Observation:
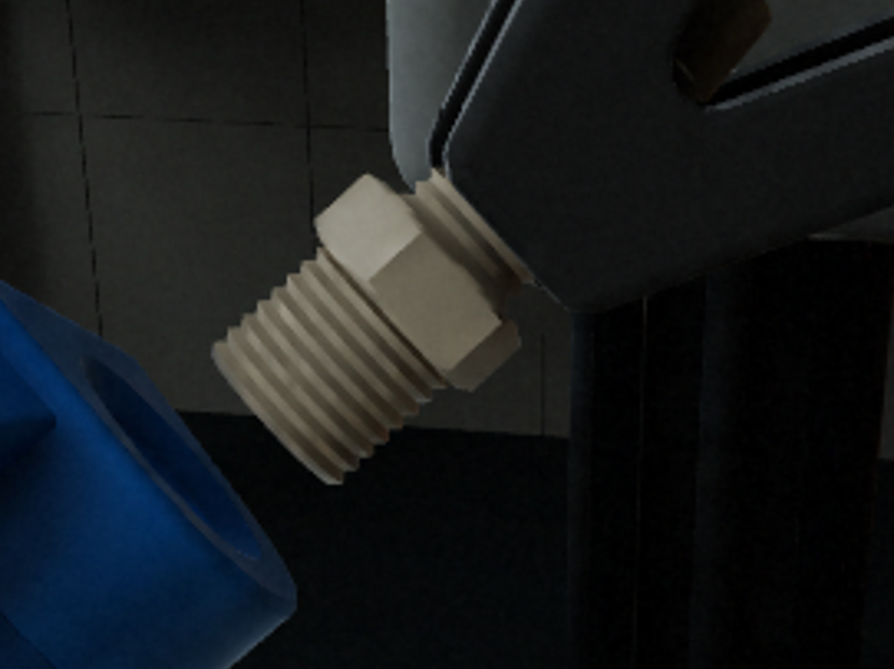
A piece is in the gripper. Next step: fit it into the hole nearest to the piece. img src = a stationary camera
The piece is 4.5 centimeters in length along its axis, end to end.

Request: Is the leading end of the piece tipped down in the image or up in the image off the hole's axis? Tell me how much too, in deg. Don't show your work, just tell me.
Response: 2 deg down
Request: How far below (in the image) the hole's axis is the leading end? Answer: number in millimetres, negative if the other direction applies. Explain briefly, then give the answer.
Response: Leading end at [271, 418], hole at [172, 456]
Gap along the axis ≈ 7.3 mm
Pushed straight in, it lands at [192, 486]
Its miss has a component of 35.7 px down in the image
Scale that way ≈ 14.2 px/mm
Offset = 35.7 / 14.2 = 2.5 mm
So: 2.5
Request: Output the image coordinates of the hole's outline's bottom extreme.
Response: [251, 549]
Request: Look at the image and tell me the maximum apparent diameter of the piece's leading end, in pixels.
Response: 191
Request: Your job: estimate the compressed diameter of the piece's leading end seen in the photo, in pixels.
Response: 18
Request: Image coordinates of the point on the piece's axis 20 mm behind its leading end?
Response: [483, 226]
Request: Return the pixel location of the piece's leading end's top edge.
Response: [206, 348]
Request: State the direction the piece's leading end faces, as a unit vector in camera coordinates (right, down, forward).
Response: [-0.74, 0.67, 0.04]
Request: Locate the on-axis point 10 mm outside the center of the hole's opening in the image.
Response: [279, 365]
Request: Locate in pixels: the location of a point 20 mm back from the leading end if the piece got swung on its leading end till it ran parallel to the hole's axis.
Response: [489, 233]
